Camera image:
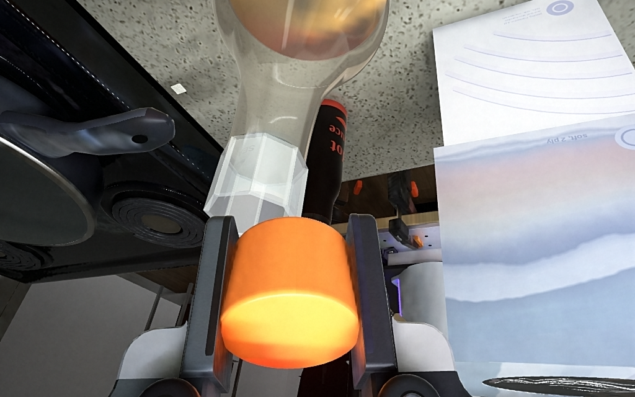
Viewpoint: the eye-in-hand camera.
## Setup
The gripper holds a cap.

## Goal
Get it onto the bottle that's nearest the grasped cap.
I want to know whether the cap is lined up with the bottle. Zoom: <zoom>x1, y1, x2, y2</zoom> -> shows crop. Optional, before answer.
<zoom>130, 90, 410, 370</zoom>
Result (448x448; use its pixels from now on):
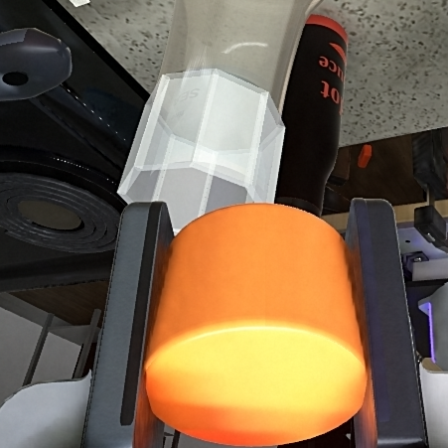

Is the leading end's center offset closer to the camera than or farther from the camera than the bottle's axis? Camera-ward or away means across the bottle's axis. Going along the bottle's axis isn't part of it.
Farther

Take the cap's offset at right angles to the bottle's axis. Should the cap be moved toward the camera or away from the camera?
toward the camera

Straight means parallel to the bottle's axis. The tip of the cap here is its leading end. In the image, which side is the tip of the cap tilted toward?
Left

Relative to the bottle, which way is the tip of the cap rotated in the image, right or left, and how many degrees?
Left, 5 degrees

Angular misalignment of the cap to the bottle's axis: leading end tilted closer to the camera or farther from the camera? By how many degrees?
18 degrees farther
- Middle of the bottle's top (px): x=194, y=204
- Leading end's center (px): x=259, y=267
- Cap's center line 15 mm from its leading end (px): x=257, y=346
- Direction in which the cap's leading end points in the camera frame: [-0.04, -0.65, 0.76]
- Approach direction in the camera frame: [0.11, -0.83, 0.54]
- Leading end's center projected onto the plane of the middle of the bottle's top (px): x=265, y=225
